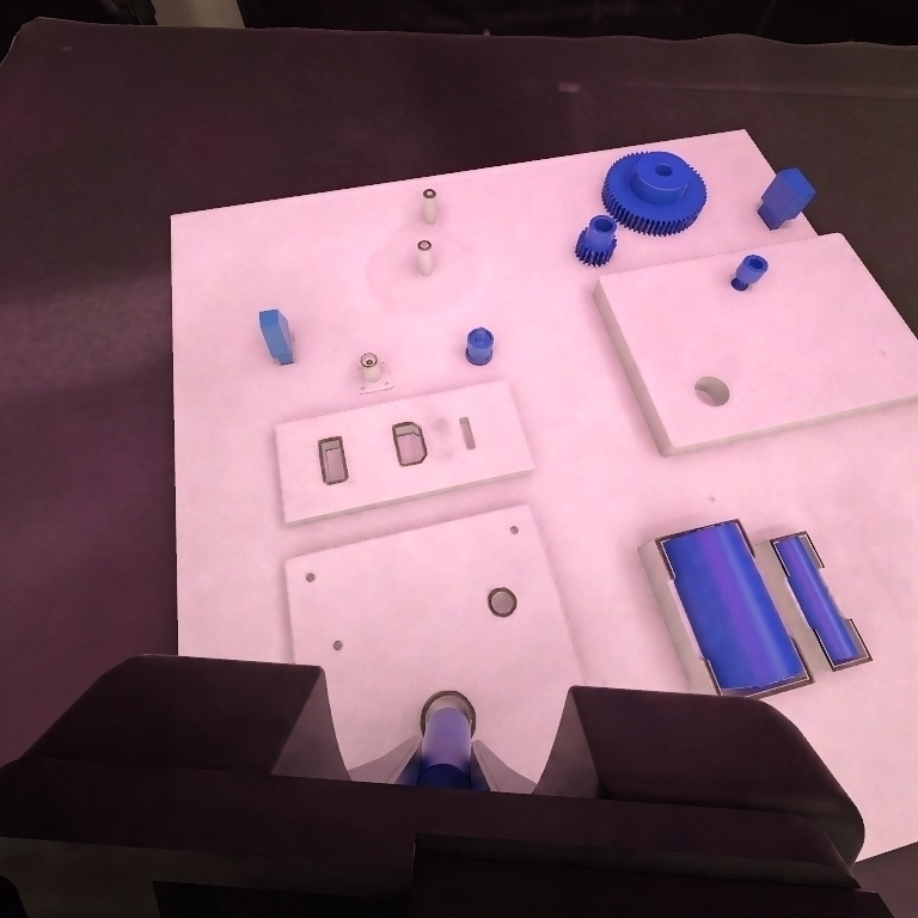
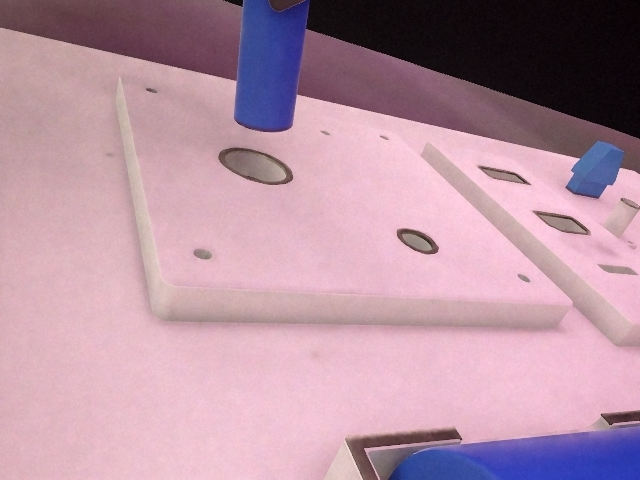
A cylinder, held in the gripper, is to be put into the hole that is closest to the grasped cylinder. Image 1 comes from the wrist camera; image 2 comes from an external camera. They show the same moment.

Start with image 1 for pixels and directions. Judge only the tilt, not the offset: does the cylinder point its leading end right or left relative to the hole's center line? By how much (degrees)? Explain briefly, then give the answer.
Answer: Leading end at (448, 731)
30 mm back along its center line: (445, 767)
If it were straight, that would be at (447, 747)
The difference has a component of 2.1 px left
At about 3.36 px/mm, that's 2.1 / 3.36 = 0.6 mm
Its tail end leans asin(0.6 / 30) = 1° that way, so its leading end points right
Final answer: 1 deg right
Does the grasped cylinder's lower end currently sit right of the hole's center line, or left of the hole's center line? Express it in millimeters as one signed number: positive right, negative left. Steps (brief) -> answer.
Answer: Leading end at (448, 731), hole at (448, 721)
Gap along the axis ≈ 12.6 mm
Pushed straight in, it lands at (448, 726)
Its miss has a component of 0.3 px left
Scale that way ≈ 2.61 px/mm
Offset = 0.3 / 2.61 = 0.1 mm
Final answer: -0.1
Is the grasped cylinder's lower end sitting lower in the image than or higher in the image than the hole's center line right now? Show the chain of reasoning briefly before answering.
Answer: Leading end at (448, 731), hole at (448, 721)
Gap along the axis ≈ 12.6 mm
Pushed straight in, it lands at (448, 726)
Its miss has a component of 4.9 px down in the image
Scale that way ≈ 2.96 px/mm
Offset = 4.9 / 2.96 = 1.7 mm
Final answer: lower
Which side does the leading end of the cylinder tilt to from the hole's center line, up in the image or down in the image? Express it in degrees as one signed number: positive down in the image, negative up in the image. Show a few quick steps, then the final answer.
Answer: Leading end at (448, 731)
30 mm back along its center line: (445, 767)
If it were straight, that would be at (447, 747)
The difference has a component of 20.2 px down in the image
At about 3.9 px/mm, that's 20.2 / 3.9 = 5.2 mm
Its tail end leans asin(5.2 / 30) = 10° that way, so its leading end points up in the image
Final answer: -10
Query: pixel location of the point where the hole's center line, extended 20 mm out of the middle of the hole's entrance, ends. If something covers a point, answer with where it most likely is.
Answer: (448, 729)
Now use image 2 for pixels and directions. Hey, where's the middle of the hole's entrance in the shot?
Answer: (256, 165)
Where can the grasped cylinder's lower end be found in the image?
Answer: (263, 122)
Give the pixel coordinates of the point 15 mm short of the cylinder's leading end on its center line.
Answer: (269, 66)
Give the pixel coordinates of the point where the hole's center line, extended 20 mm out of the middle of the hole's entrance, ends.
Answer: (277, 98)
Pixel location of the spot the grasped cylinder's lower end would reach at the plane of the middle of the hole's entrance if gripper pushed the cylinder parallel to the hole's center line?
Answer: (250, 163)
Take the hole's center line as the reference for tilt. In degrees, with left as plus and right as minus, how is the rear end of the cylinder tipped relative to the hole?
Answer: +10°
